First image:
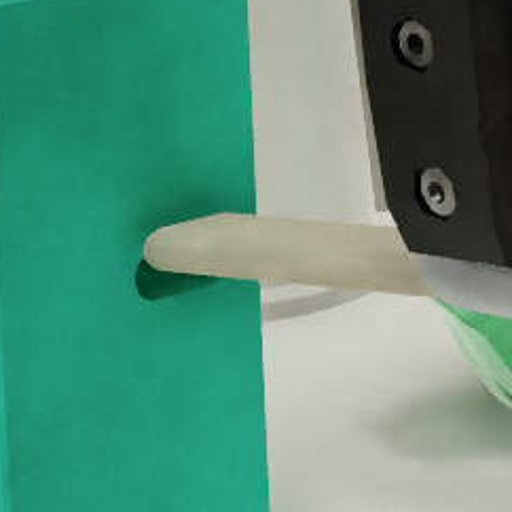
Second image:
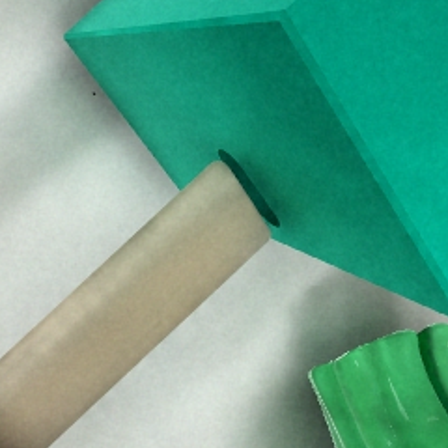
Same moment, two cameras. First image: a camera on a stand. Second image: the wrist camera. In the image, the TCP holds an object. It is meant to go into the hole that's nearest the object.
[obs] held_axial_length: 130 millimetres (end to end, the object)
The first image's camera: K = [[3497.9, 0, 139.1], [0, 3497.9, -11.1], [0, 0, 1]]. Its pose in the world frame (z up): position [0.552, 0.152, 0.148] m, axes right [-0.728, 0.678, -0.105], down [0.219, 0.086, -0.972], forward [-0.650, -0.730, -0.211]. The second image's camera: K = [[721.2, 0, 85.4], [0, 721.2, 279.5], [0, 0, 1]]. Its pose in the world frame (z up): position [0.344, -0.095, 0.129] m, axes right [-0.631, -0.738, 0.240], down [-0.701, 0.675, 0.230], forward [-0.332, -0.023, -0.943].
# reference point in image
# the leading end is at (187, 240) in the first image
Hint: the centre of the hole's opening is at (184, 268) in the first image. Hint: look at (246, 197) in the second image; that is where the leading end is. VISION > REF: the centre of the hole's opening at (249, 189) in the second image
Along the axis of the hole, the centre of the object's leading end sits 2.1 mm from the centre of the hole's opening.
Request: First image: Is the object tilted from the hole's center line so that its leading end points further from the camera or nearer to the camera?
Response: Further
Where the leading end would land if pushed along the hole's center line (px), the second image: (257, 186)
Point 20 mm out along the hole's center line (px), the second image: (143, 286)
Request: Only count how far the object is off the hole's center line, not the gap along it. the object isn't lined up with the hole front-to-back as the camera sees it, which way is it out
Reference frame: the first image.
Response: forward, toward the camera
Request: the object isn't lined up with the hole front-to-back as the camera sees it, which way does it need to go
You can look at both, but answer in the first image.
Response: back, away from the camera
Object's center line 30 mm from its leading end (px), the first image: (379, 255)
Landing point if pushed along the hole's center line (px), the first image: (174, 238)
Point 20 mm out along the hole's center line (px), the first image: (314, 295)
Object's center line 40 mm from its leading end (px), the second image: (26, 405)
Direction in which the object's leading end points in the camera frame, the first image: [-0.65, 0.00, 0.76]
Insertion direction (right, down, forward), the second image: [0.74, -0.67, 0.02]
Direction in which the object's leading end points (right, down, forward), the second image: [0.73, -0.68, 0.12]
